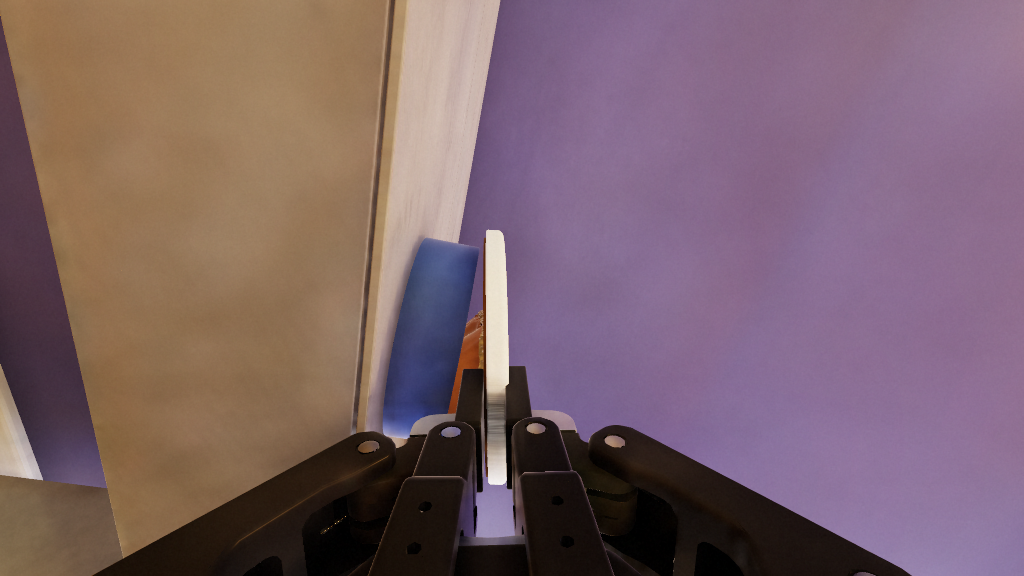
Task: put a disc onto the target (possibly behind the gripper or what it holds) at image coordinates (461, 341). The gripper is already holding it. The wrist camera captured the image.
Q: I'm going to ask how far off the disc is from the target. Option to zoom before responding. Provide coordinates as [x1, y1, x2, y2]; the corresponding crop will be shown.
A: [230, 36, 770, 576]
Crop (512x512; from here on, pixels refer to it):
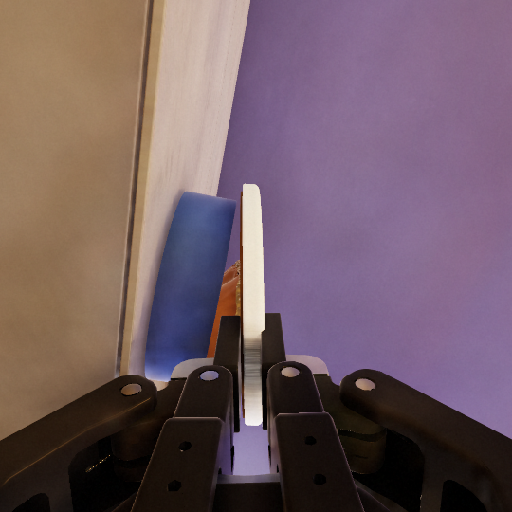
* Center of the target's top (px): (219, 289)
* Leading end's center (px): (242, 299)
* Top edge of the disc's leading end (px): (241, 187)
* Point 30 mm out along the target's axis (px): (276, 299)
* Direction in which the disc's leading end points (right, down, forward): [-1.00, 0.01, -0.05]
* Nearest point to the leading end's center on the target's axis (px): (239, 293)
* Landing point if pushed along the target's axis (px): (219, 295)
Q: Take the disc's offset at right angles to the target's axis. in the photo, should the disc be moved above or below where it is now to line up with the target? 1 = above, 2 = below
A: 1
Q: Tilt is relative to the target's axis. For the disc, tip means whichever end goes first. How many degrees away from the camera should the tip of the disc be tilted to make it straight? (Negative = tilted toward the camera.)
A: -5°
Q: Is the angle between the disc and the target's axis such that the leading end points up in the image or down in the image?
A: Down
